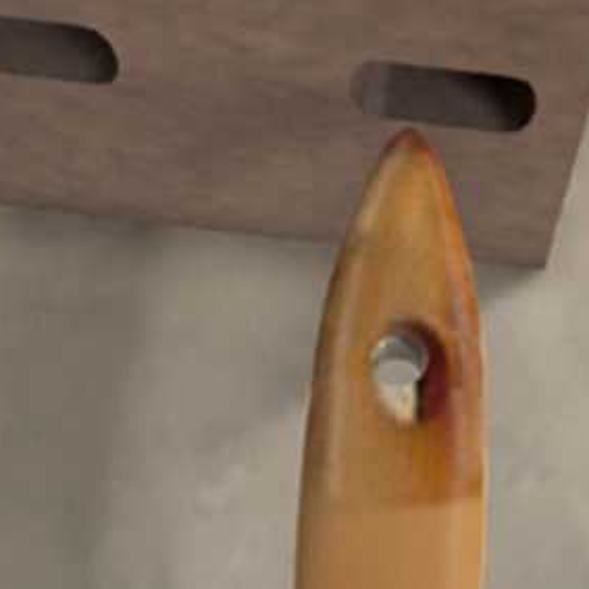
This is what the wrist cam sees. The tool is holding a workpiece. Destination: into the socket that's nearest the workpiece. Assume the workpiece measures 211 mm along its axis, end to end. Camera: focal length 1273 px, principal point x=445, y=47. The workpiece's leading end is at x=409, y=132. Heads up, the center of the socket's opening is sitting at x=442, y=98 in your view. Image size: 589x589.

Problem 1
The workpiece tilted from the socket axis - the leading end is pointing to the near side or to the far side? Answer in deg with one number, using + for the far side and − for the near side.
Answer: -1
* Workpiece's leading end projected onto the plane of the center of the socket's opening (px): x=416, y=85

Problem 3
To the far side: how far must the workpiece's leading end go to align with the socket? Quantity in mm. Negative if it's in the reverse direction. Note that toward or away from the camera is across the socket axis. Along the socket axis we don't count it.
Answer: 2.2

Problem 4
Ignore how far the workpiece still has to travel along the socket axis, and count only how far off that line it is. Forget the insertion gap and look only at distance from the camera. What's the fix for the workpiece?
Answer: Move it away from the camera.
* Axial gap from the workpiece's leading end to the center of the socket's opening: 7.2 mm
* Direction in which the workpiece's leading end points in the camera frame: [0.03, -0.83, 0.56]
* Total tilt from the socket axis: 4 deg
